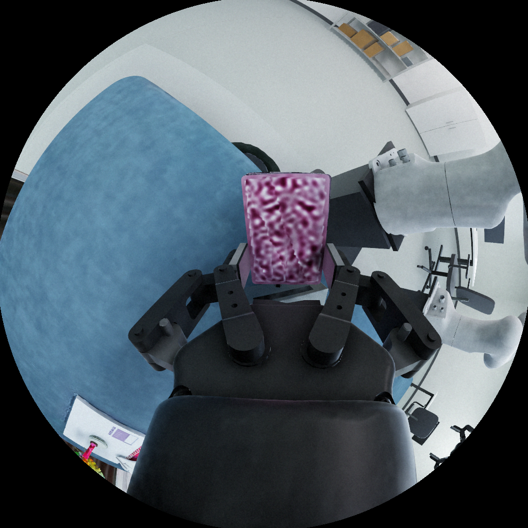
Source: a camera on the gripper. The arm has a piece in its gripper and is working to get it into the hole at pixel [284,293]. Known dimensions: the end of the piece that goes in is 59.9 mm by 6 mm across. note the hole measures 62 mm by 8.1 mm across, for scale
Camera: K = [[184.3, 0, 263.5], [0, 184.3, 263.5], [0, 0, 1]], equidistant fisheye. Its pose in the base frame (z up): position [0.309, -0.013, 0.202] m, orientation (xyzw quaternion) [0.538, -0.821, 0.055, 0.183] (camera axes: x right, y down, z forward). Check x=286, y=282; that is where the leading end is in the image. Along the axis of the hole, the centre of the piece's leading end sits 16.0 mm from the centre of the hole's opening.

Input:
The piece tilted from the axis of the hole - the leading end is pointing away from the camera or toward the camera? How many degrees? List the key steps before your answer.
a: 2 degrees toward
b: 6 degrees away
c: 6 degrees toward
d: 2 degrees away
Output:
If it were straight, the piece would be seen about 58° from end-on
It's seen about 52° from end-on
Its tail end leans 58 - 52 = 6° toward the camera, so its leading end points away from the camera
Answer: b
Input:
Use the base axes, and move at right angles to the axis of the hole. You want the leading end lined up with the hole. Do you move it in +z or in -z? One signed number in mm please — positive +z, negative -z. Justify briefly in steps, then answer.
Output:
Move right ≈ -0.1 mm, along [-0.41, -0.77, 0.49]
Move away from the camera ≈ 5.5 mm, along [0.12, -0.57, -0.81]
z: -0.1 × 0.49 + 5.5 × -0.81 = -4.5 mm
Answer: -4.5
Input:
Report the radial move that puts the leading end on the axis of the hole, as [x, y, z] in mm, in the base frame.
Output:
[0.7, -3.1, -4.5]
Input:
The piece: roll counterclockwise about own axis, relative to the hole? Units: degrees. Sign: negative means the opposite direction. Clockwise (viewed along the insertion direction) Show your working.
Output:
Across its leading end, its midline runs from x=253, y=281 to x=318, y=282
Matched to the hole, that would run from x=255, y=291 to x=313, y=274
So it's rolled about 28° clockwise
Answer: -28
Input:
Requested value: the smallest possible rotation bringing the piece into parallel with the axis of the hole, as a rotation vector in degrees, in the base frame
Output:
[3, 3, -6]
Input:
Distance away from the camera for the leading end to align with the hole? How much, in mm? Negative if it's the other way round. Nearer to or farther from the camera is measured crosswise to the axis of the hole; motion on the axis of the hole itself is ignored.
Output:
+5.5
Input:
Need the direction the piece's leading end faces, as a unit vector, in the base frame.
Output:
[-0.91, 0.16, -0.38]
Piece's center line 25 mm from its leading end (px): x=286, y=257
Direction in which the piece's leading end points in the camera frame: [0.05, 0.85, 0.53]
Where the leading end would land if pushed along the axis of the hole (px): x=284, y=297
